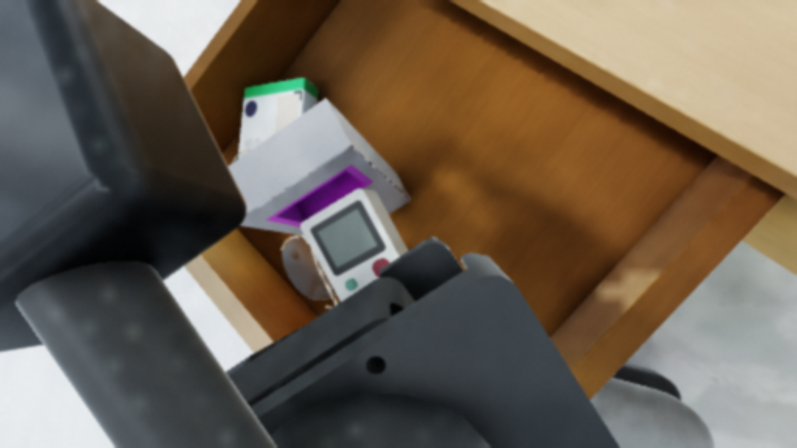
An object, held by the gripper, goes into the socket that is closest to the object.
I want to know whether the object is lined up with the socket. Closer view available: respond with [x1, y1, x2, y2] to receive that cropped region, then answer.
[230, 110, 450, 330]
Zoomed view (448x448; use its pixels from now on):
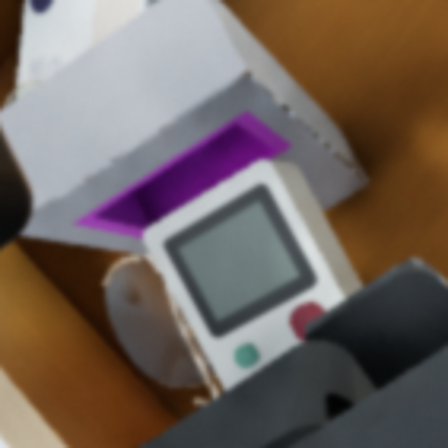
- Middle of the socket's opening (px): (189, 182)
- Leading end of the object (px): (219, 194)
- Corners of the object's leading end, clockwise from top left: (140, 232), (265, 156), (292, 159), (181, 226)
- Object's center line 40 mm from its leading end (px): (290, 324)
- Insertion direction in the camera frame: [-0.47, -0.85, 0.23]
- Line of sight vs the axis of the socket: 66.7°
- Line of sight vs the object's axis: 80.1°
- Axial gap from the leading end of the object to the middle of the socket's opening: 5.9 mm
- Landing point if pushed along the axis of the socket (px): (210, 176)
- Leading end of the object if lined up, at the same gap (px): (198, 200)
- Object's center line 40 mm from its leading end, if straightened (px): (285, 326)
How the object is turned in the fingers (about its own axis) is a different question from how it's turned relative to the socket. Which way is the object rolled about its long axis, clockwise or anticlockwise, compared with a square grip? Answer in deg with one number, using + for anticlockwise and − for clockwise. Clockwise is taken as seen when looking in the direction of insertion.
+6.1
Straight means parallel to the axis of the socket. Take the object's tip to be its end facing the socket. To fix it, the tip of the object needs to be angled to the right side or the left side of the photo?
It needs to be angled to the right side.
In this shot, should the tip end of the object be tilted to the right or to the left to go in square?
It should be tilted to the right.
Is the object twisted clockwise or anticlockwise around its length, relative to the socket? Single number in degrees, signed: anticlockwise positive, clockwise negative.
+2.8
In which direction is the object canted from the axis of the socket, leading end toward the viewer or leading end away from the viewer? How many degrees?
Toward, 11.4°
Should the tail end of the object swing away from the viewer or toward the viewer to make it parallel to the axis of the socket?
Toward
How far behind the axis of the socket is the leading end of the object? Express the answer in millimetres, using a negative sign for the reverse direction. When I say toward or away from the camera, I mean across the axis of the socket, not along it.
+2.1
